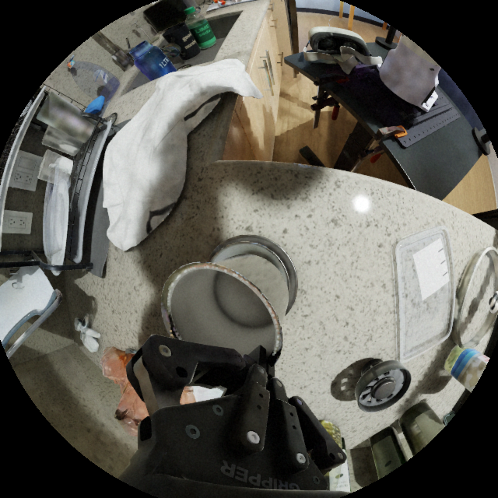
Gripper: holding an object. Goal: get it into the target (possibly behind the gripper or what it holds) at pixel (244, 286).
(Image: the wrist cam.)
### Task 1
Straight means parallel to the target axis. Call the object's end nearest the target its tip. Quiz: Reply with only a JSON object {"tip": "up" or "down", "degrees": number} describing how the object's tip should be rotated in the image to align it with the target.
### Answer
{"tip": "down", "degrees": 8}

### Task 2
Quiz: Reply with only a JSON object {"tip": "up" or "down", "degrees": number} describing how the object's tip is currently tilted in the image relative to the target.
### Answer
{"tip": "up", "degrees": 8}

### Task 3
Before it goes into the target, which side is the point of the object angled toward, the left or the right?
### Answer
It's angled toward the right.

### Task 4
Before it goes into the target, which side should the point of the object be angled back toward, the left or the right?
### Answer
It should be angled back toward the left.

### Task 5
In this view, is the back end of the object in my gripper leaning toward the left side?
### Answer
Yes

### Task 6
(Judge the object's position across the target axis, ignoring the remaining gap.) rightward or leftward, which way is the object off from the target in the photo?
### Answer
rightward

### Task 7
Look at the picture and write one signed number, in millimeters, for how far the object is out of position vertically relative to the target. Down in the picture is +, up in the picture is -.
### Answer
+3 mm
